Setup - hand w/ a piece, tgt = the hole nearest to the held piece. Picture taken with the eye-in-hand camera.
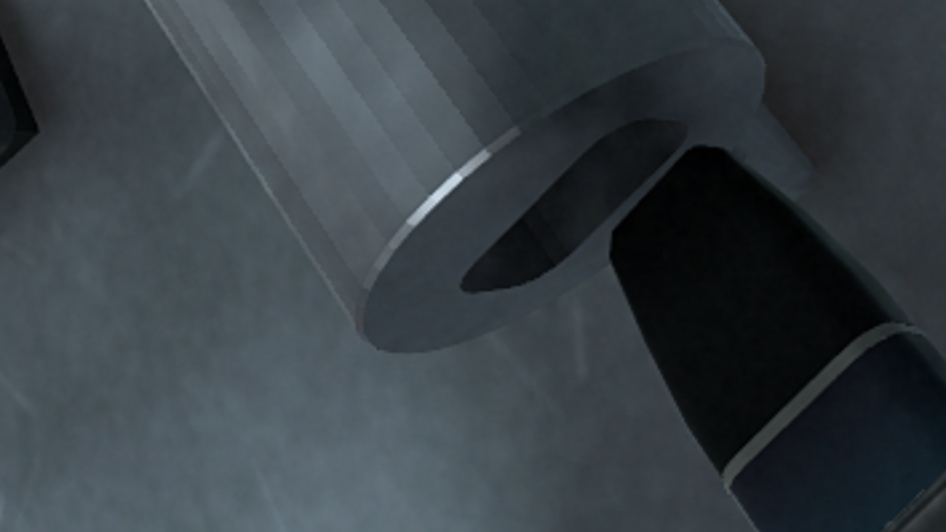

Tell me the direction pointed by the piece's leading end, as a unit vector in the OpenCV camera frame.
[-0.55, -0.68, 0.49]
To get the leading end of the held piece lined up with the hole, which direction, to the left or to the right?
Left
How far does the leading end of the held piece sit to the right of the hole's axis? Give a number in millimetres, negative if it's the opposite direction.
7.4
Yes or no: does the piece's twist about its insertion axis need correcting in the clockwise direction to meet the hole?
No
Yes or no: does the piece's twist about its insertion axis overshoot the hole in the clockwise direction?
Yes
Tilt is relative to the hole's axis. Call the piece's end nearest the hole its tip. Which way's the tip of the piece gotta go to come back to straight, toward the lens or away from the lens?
Toward
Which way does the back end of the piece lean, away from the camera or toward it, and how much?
Toward the camera, 12.9 degrees.
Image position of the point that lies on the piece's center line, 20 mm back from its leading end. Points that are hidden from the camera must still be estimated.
[778, 347]
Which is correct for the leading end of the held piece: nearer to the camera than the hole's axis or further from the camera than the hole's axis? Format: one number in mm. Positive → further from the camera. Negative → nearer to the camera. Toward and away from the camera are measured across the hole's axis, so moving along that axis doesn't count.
3.8
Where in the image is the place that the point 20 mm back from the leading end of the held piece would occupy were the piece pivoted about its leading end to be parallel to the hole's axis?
[785, 358]
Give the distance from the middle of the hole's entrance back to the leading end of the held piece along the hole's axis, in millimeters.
2.7
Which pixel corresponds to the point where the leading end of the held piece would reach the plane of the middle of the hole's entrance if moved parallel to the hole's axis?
[645, 172]
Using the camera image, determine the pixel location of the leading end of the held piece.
[661, 194]
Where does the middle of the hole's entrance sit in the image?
[576, 208]
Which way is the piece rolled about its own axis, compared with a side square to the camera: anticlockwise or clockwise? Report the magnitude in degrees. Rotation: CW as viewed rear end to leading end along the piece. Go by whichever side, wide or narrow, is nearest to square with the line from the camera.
18.9 degrees anticlockwise
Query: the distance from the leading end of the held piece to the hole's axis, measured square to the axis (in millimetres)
8.3
